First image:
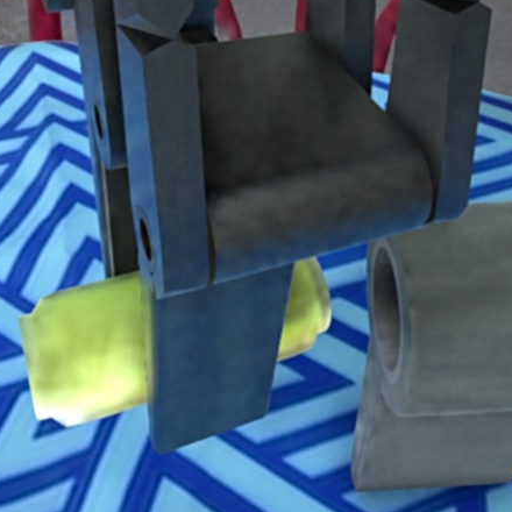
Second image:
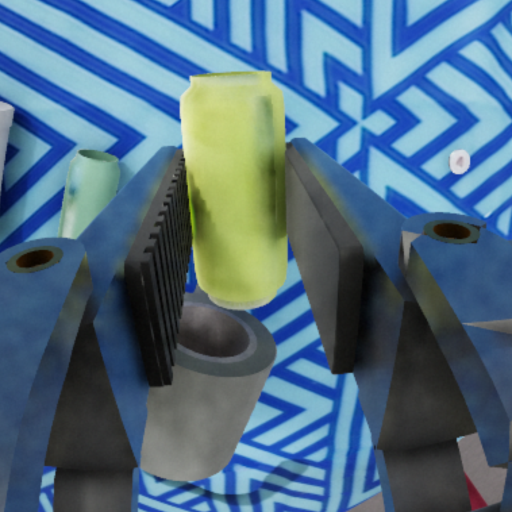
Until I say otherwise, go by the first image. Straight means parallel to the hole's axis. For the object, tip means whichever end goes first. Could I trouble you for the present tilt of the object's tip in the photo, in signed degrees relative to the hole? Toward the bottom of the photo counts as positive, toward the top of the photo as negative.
-12.4°
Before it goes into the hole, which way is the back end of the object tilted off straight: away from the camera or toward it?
The back end is tilted 16.1° toward the camera.
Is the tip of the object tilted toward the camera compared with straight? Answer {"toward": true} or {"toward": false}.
{"toward": false}
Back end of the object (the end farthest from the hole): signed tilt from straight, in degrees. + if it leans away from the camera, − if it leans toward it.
-16.1°
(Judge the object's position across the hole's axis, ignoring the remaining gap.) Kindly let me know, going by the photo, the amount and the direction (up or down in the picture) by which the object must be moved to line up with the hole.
Down, 4.7 mm
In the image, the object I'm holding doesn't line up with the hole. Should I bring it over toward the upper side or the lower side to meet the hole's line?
lower
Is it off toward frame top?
Yes
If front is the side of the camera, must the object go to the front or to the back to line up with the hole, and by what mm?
To the front, 3.4 mm.
